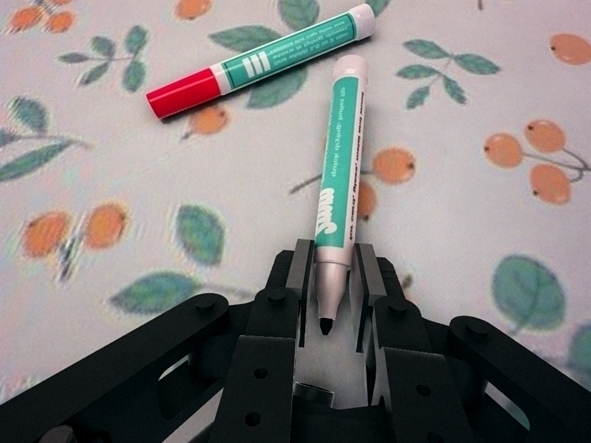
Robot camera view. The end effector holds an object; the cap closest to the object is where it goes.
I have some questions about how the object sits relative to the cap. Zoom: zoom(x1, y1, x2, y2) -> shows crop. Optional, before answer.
zoom(220, 230, 410, 420)
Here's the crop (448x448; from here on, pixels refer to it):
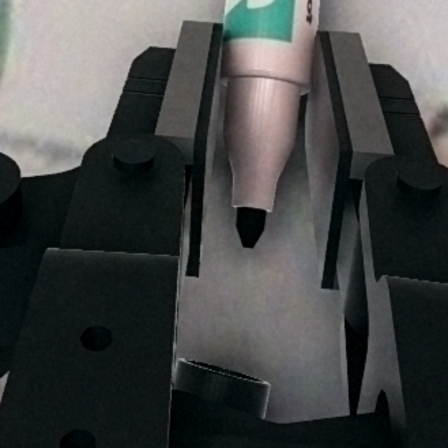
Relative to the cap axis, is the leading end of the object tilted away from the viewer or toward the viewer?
away
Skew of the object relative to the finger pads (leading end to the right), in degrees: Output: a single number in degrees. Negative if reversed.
-2.4
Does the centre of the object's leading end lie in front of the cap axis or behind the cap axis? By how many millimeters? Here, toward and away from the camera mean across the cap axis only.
Unclear from this view: probably between 19.0 mm in front and 3.0 mm in front. A closer look or another angle would help.
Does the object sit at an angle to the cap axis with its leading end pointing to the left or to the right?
right
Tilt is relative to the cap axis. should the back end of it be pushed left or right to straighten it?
right
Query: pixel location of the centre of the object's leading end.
[248, 247]
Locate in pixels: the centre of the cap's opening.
[223, 370]
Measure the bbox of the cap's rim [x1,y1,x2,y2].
[184, 359, 263, 382]
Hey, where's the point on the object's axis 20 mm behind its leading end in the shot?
[260, 121]
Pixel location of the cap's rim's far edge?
[224, 368]
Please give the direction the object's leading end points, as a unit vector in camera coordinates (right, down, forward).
[-0.13, 0.93, -0.33]
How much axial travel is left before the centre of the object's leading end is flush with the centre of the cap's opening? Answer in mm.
18.4 mm
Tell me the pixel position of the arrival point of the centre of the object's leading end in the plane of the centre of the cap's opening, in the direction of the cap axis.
[222, 374]
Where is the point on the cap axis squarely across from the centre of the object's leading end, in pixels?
[247, 252]
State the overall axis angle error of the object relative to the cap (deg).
6.9
